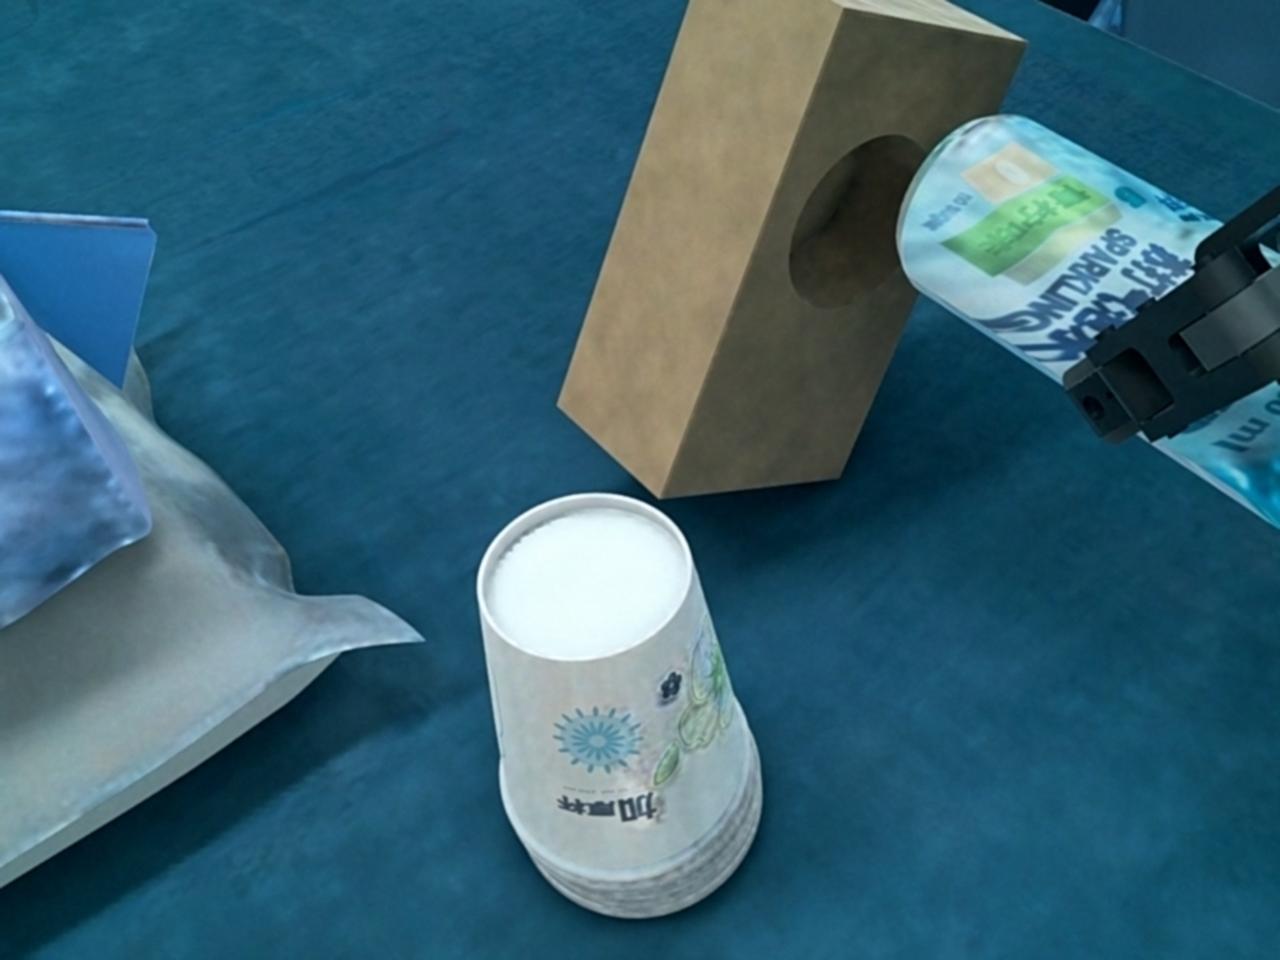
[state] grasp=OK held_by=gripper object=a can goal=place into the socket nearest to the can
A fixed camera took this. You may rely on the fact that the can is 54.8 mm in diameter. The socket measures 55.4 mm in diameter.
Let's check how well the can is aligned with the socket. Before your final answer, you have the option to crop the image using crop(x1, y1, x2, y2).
crop(660, 0, 1280, 620)
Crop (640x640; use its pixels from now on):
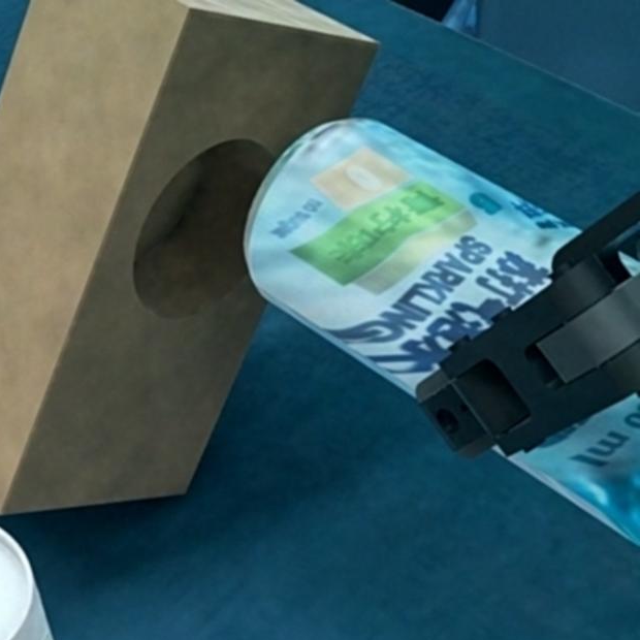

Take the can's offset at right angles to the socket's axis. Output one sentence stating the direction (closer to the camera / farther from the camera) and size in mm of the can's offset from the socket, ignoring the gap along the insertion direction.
The can is 4 mm farther from the camera.

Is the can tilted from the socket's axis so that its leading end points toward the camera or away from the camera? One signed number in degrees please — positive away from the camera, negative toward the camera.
-2

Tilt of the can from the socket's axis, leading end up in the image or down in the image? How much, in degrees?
0 degrees
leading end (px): (306, 202)
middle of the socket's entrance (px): (208, 231)
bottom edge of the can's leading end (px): (257, 279)
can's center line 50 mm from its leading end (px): (448, 288)
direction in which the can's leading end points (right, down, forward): [-0.60, -0.54, 0.58]
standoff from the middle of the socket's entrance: 20 mm
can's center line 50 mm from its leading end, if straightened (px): (446, 286)
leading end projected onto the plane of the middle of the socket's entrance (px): (255, 172)
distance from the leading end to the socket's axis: 21 mm
